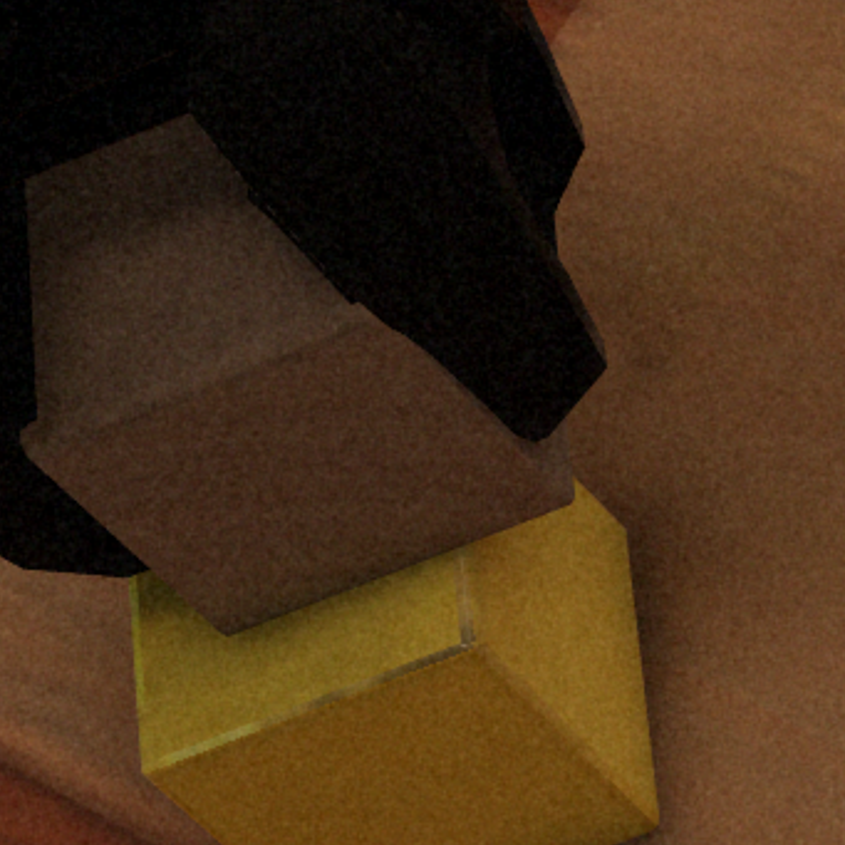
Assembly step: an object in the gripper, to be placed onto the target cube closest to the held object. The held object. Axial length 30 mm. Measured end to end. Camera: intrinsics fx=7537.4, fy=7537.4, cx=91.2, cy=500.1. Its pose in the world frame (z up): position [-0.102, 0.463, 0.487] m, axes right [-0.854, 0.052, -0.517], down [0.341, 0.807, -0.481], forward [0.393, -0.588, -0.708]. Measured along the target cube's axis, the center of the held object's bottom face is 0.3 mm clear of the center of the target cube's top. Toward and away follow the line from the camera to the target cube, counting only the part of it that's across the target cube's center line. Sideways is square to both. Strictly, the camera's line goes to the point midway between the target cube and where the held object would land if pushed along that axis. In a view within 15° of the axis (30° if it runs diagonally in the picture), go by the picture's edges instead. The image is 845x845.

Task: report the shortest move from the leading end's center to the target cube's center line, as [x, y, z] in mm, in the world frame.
[9.1, 8.7, 0.0]
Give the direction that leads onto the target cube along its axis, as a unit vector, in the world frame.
[0.00, 0.00, -1.00]
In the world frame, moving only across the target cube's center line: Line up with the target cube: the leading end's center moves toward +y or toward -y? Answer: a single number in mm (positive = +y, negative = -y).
9
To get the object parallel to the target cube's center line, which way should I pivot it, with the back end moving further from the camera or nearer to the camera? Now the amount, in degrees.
Further, 0.6°
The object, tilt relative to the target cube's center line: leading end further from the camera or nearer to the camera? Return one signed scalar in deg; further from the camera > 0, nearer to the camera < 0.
0.6
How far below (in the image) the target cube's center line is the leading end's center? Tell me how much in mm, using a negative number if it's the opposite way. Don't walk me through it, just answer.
-12
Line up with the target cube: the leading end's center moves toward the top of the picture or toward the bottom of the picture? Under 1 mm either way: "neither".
Down
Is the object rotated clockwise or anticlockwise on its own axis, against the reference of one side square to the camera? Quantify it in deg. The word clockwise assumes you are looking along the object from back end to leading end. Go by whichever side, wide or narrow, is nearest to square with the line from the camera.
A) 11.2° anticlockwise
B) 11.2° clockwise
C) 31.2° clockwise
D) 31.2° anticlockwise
C
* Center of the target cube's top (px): (291, 555)
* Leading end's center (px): (386, 418)
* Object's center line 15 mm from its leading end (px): (286, 319)
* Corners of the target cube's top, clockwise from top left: (113, 468), (445, 335), (477, 647), (134, 778)
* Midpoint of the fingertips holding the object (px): (331, 379)
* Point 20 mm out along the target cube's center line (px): (154, 424)
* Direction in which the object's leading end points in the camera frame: [0.52, 0.47, 0.71]
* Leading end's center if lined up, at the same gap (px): (289, 553)
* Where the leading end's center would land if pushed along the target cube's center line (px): (388, 420)
